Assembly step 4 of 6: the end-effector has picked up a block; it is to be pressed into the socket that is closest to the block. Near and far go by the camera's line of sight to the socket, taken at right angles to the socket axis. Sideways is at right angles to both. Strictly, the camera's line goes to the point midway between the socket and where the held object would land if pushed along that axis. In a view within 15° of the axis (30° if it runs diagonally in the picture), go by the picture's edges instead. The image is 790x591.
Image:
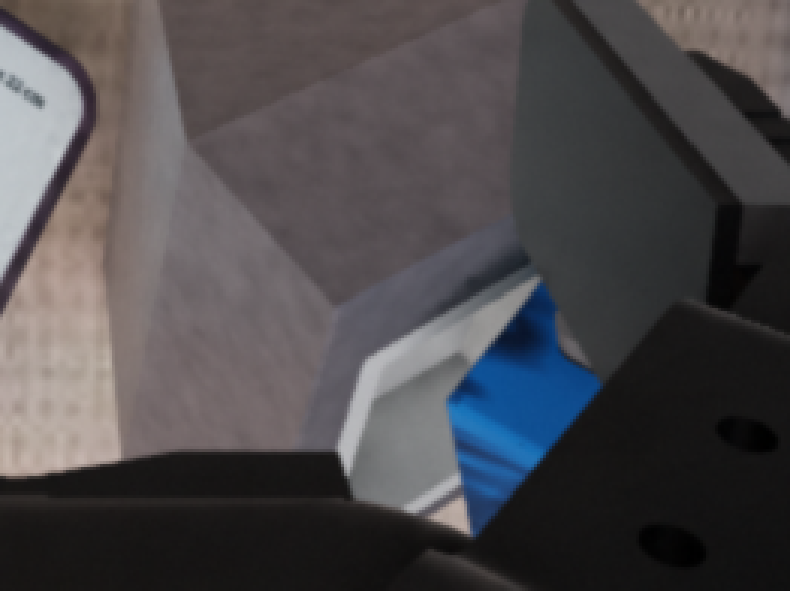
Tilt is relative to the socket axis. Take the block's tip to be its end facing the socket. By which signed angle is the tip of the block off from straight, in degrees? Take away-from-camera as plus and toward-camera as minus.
+7°
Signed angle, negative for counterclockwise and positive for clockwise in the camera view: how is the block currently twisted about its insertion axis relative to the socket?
-12°
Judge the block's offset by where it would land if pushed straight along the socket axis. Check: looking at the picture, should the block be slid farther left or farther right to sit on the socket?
Farther left
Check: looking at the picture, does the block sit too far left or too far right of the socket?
Too far right
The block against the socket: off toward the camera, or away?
toward the camera
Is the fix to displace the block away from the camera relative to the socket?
Yes
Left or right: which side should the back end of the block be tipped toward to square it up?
Left
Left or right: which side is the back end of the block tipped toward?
Right
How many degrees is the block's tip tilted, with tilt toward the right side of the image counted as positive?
-18°
